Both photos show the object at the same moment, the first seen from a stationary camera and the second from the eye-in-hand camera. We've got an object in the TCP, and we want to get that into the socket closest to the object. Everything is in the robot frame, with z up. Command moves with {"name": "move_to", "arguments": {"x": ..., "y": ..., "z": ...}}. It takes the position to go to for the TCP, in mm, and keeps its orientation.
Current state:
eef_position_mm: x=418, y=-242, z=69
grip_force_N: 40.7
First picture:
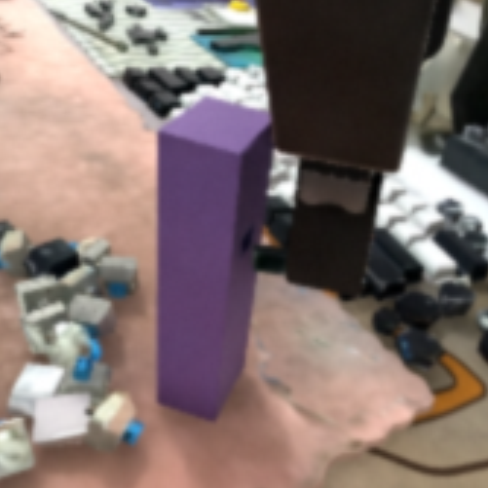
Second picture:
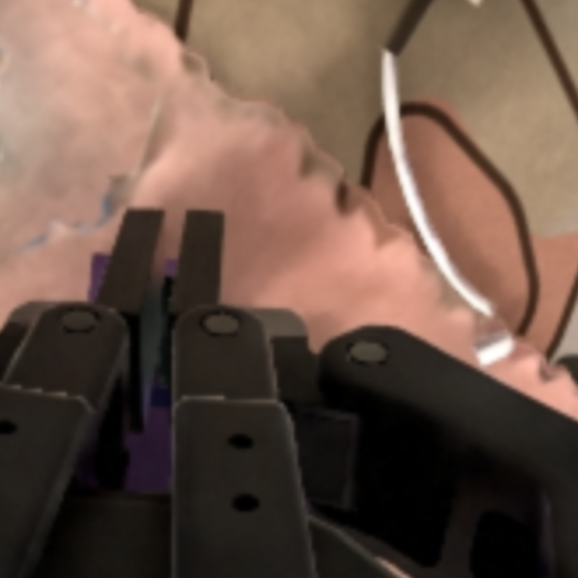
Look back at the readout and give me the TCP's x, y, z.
x=418, y=-242, z=69
